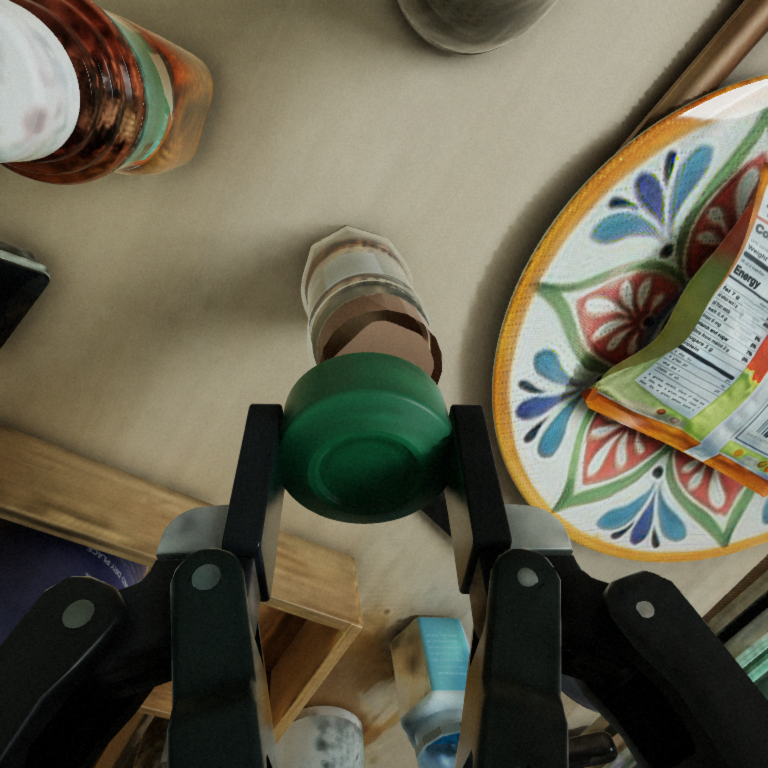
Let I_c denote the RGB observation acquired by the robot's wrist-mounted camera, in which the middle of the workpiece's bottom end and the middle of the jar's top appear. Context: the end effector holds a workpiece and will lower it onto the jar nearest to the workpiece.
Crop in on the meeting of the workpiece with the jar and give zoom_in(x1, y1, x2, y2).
zoom_in(210, 280, 500, 570)
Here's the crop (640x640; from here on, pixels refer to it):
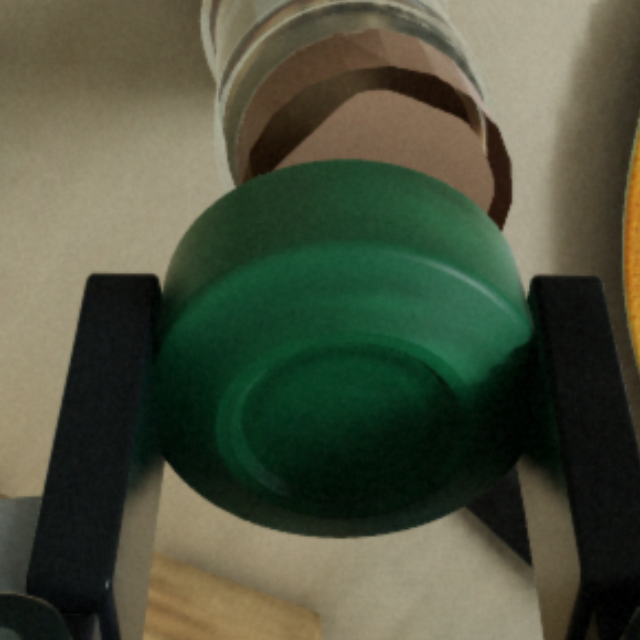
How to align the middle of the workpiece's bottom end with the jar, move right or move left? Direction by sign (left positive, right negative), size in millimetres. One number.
-7
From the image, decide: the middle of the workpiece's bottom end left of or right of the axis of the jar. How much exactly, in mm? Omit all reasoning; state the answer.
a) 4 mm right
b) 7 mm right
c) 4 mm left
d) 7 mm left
d
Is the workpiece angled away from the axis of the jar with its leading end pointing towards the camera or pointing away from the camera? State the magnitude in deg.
10° towards
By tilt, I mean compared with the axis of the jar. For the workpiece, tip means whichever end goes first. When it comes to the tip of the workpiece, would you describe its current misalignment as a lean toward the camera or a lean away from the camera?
Toward
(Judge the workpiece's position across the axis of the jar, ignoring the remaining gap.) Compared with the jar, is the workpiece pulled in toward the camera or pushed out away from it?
Pushed out
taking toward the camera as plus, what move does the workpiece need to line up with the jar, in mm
+1 mm
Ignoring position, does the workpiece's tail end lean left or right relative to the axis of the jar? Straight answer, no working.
Left
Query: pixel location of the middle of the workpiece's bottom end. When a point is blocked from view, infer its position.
(343, 307)
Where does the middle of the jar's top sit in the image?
(381, 202)
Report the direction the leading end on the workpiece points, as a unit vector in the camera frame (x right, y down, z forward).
[-0.05, -0.59, 0.81]
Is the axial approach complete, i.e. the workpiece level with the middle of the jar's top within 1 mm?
No
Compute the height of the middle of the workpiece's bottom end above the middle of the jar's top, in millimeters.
23
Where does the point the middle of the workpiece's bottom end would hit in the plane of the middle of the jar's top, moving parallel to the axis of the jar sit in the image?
(326, 221)
